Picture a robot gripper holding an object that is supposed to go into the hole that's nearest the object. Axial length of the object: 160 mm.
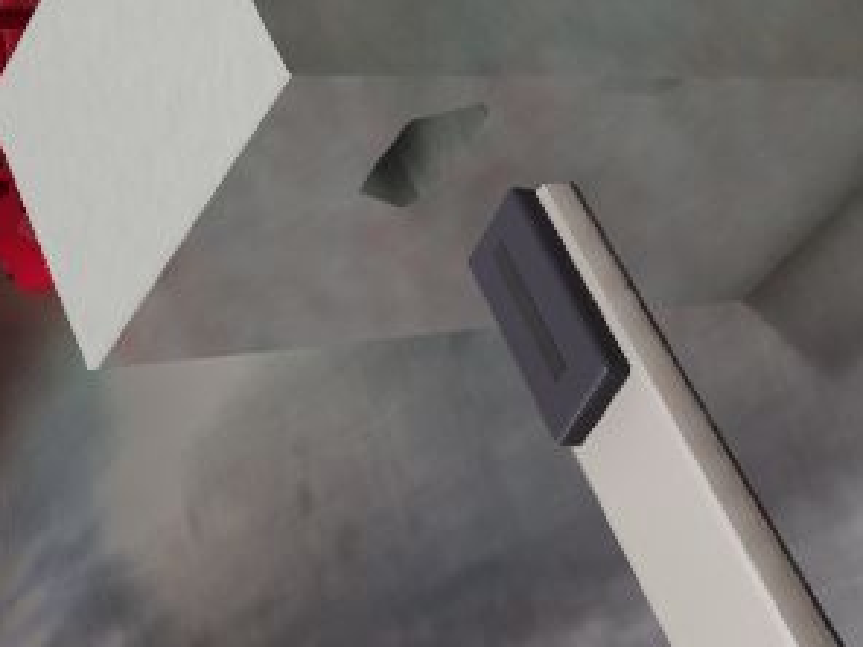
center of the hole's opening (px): (419,157)
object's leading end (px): (517,228)
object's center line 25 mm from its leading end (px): (603,392)
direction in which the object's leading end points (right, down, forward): [-0.31, -0.64, 0.70]
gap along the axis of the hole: 14 mm
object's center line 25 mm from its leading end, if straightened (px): (620,416)
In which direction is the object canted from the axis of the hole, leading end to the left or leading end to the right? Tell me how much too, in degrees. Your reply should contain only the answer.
1° right
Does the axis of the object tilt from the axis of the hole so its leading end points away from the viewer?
yes
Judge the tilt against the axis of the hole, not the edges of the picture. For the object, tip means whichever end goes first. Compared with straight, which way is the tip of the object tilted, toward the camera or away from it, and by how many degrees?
Away from the camera, 15°
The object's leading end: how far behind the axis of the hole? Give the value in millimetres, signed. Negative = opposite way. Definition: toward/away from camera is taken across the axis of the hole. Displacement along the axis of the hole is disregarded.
0
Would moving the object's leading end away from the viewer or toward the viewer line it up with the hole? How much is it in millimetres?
0 mm
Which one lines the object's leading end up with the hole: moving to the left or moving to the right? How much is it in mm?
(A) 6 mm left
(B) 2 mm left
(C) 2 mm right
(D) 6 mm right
A
